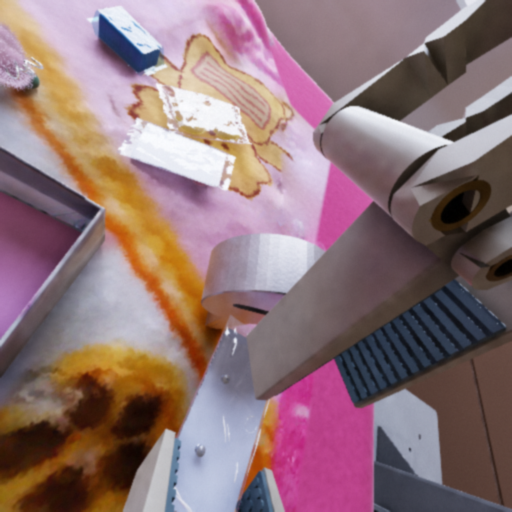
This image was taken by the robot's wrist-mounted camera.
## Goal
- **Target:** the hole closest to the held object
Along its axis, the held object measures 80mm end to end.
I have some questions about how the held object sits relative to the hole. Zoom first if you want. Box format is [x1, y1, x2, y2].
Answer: [80, 212, 380, 512]
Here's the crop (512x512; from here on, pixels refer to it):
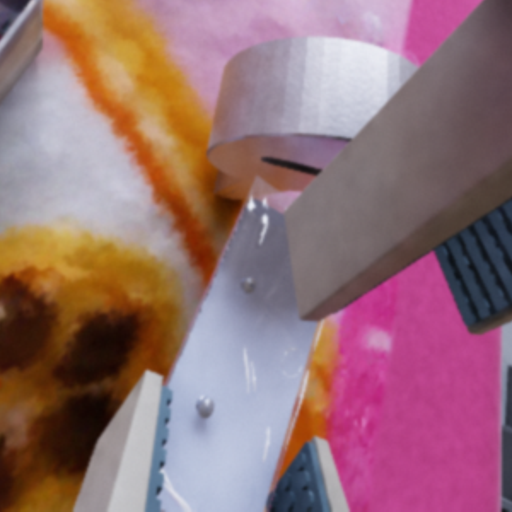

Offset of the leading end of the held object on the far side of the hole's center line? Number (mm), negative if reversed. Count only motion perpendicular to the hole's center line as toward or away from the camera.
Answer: +11

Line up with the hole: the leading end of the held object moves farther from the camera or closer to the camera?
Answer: closer

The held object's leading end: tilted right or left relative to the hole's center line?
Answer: right

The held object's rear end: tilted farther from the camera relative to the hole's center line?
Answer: no

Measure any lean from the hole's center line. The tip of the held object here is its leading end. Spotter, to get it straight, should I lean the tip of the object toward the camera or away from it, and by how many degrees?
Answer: Toward the camera, 8°

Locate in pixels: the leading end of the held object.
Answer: (303, 203)

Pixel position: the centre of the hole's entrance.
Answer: (317, 172)

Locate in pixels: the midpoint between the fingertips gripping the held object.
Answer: (219, 446)

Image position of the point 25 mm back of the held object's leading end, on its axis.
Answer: (274, 285)

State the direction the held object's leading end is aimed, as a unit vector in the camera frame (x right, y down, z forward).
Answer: [0.34, -0.77, 0.54]

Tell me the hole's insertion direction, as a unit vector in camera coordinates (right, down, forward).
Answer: [0.09, -0.89, 0.45]

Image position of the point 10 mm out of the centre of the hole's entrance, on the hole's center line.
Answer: (314, 206)

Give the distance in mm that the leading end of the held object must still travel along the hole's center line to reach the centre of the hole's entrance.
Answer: 8 mm

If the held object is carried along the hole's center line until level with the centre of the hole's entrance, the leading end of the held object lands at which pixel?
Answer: (305, 179)

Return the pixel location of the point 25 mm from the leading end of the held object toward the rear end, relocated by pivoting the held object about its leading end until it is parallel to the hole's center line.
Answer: (296, 291)

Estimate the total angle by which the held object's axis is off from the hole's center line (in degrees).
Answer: 17
